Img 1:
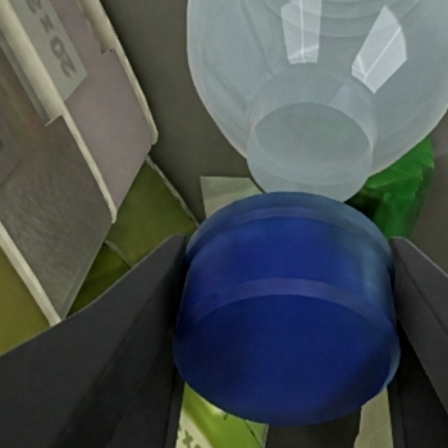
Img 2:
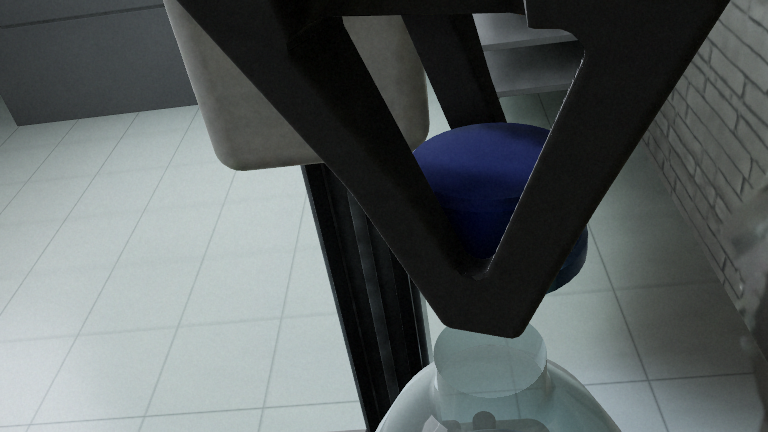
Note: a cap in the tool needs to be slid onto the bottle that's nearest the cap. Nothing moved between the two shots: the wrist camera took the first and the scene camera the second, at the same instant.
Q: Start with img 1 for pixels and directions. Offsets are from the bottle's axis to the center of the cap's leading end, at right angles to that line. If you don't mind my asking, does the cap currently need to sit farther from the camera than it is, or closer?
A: closer
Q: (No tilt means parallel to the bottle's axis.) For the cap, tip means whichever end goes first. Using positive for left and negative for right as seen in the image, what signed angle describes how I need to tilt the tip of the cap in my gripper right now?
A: -5°
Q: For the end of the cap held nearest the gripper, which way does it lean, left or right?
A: right
